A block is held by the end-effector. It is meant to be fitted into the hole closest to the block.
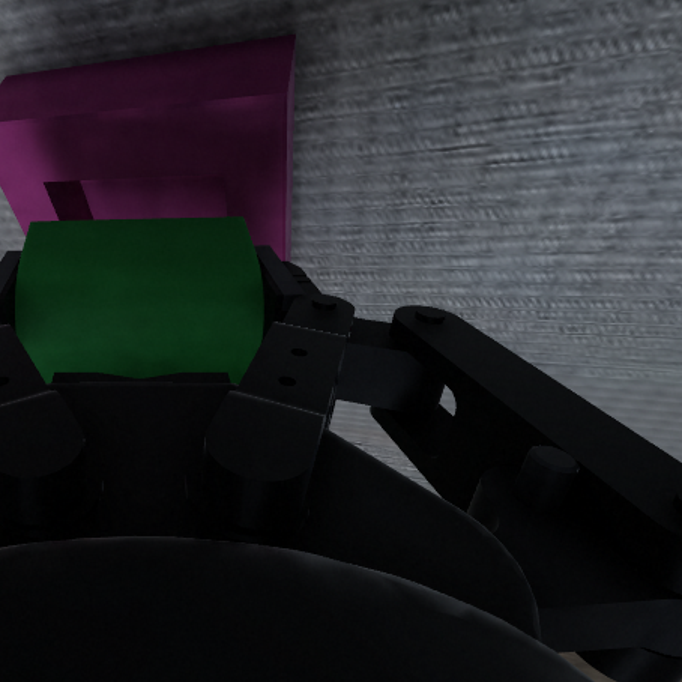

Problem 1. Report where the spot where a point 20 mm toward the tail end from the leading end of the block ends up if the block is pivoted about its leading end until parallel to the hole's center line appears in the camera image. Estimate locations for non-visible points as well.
x=119, y=350
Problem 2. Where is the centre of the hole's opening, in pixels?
x=144, y=246
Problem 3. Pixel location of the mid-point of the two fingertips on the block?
x=135, y=279
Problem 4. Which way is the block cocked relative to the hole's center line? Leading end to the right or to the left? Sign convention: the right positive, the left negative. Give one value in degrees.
-12
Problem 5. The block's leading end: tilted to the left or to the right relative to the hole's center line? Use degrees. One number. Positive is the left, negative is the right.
12
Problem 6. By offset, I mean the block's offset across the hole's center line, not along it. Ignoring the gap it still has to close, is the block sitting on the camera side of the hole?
Yes
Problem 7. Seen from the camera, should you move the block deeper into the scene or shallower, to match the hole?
Deeper
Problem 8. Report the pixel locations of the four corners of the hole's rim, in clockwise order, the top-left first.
x=42, y=182, x=223, y=174, x=236, y=304, x=91, y=296
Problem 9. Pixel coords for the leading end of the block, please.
x=135, y=301
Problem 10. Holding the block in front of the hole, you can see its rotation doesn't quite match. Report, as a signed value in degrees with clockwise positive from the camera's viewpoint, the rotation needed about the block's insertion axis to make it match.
-11 degrees
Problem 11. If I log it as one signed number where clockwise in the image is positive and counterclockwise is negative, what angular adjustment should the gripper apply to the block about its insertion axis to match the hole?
-11°
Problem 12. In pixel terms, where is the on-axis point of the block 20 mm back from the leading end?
x=136, y=343
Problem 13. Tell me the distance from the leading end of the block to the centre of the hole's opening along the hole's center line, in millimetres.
34 mm
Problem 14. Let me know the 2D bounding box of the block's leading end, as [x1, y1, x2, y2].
[29, 216, 244, 366]
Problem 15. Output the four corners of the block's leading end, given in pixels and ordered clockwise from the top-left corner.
x=29, y=221, x=244, y=216, x=220, y=366, x=52, y=366
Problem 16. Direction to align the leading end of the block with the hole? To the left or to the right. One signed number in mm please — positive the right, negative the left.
-3
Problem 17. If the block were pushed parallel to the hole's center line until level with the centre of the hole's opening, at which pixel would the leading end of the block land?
x=157, y=231
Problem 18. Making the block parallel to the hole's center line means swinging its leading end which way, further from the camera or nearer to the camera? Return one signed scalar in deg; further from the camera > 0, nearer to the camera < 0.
-16
